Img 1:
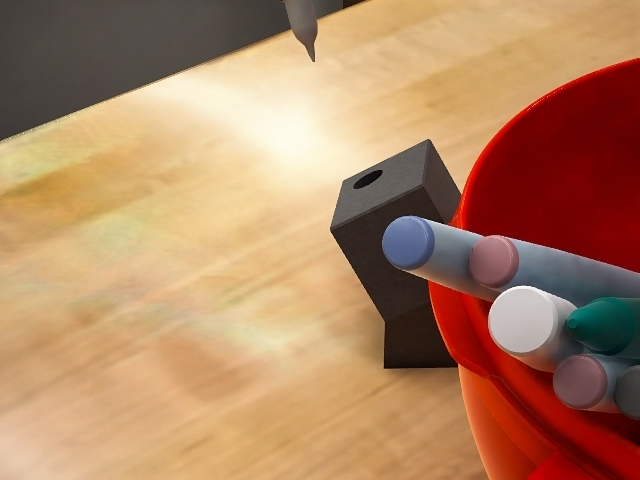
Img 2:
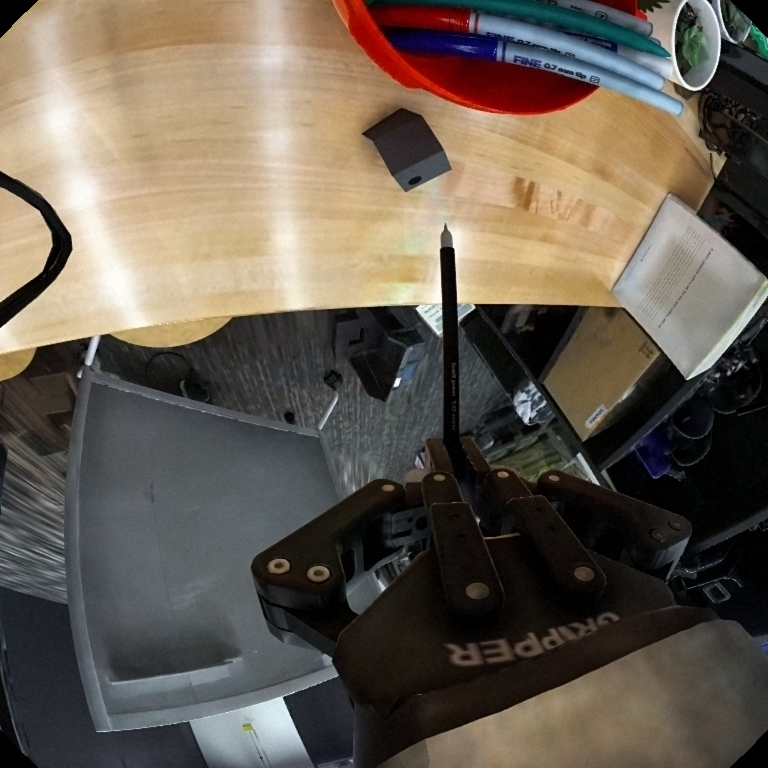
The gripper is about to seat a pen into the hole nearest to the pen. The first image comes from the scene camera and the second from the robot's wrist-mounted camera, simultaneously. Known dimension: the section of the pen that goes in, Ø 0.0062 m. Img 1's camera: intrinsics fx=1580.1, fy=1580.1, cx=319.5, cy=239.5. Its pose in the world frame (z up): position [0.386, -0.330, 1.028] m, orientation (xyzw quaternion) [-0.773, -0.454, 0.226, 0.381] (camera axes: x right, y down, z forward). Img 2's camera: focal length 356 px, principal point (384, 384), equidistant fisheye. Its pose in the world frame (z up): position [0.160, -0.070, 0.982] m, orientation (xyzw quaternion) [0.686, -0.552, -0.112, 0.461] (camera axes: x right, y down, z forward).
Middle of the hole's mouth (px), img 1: (367, 179)
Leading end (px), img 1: (313, 61)
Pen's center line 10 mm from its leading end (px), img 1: (302, 19)
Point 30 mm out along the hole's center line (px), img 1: (304, 71)
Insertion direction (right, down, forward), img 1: [0.49, 0.82, 0.30]
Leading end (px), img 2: (445, 223)
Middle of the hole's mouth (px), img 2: (415, 180)
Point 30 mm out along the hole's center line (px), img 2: (439, 225)
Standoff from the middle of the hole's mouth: 31.7 mm
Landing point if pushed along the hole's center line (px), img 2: (419, 174)
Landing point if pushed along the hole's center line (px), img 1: (381, 178)
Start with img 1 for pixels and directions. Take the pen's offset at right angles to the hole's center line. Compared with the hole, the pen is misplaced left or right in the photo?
Right
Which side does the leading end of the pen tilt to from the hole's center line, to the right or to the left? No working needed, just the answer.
Left
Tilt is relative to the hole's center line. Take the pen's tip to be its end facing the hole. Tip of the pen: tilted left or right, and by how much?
Left by 15.5°
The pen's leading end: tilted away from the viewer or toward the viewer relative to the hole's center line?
Toward
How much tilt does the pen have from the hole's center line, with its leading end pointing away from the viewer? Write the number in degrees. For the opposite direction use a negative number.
-17.2
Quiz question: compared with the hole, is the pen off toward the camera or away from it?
Toward it
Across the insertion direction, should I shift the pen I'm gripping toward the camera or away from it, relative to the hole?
I should shift it away from the camera.
